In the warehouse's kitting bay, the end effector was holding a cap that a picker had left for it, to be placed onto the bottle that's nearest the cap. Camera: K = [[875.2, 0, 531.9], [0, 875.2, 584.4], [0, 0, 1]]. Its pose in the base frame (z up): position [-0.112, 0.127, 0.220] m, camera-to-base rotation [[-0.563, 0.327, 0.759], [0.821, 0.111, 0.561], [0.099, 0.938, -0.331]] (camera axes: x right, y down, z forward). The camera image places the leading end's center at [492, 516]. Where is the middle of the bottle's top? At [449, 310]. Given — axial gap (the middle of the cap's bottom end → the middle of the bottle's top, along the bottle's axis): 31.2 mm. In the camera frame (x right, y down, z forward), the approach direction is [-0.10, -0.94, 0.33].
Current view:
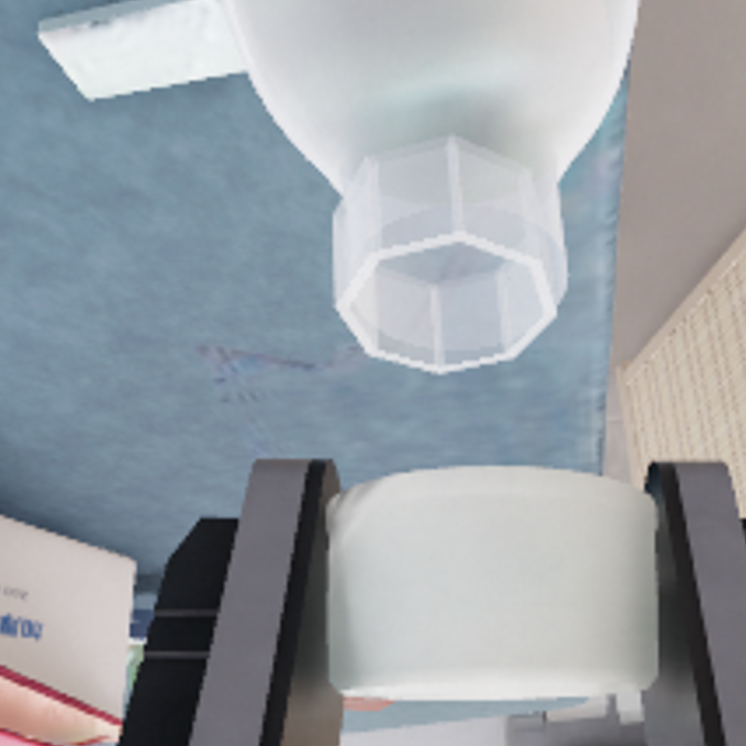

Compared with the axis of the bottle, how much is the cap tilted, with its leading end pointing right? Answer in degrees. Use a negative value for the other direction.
4
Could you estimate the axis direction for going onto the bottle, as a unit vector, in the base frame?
[0.00, 0.00, -1.00]
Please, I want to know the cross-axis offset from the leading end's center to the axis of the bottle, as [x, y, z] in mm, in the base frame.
[9.1, 2.7, 0.0]
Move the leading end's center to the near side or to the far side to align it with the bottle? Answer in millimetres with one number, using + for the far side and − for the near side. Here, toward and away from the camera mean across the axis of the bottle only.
9.1
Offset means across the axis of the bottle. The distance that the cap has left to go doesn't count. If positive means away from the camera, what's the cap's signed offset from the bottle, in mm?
-9.1 mm
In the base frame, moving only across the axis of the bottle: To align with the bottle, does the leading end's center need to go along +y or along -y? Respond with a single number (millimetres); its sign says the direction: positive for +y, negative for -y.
2.7
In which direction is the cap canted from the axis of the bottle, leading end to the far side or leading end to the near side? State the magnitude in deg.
near side, 9°
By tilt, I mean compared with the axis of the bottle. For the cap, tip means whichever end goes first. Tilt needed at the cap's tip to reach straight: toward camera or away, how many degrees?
Away, 9°
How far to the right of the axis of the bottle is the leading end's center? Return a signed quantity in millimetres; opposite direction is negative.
2.7
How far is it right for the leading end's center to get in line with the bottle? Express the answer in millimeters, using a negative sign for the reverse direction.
-2.7
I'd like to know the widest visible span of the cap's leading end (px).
329 px
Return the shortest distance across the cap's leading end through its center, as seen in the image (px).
85 px
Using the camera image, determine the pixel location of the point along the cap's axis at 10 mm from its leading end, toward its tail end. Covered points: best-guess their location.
[494, 618]
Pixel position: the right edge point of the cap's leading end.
[654, 515]
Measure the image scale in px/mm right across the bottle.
8.4
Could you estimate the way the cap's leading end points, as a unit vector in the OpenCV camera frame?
[-0.02, -0.98, 0.18]
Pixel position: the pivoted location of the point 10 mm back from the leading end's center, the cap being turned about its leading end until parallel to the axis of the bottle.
[501, 613]
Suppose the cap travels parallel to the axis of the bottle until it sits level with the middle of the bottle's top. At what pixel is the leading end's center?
[468, 256]
